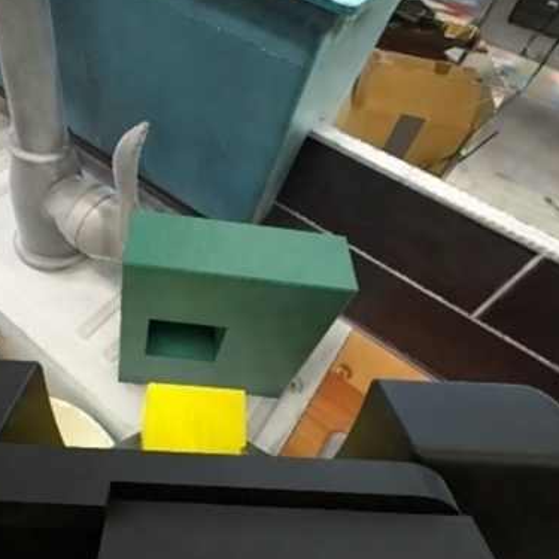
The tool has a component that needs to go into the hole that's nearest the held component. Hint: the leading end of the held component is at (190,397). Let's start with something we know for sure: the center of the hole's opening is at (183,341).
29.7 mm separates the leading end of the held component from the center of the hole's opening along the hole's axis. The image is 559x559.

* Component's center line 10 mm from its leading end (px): (188,431)
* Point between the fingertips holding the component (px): (185,445)
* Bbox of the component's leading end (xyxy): [142, 382, 245, 410]
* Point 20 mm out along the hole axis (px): (180,391)
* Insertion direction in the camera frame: [0.05, -0.73, 0.68]
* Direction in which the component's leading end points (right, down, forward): [0.04, -0.82, 0.57]
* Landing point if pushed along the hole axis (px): (194,317)
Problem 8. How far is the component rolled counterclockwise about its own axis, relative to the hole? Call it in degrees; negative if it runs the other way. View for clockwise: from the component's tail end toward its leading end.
-1
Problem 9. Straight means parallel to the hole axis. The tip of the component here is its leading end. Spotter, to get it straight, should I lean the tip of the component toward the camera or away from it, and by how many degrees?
Away from the camera, 9°
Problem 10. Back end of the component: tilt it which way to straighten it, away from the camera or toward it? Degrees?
Toward the camera, 9°
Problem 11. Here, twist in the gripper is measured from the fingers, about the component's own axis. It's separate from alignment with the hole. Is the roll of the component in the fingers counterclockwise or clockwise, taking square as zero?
Clockwise
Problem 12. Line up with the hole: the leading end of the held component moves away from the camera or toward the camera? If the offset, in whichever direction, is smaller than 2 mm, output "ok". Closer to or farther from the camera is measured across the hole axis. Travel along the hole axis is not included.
Away
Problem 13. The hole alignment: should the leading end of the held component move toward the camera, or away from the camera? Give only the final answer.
Away
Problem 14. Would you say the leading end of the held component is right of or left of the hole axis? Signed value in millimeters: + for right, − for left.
+3.5
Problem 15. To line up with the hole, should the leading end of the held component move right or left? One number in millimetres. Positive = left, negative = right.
+3.5
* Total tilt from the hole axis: 9 deg
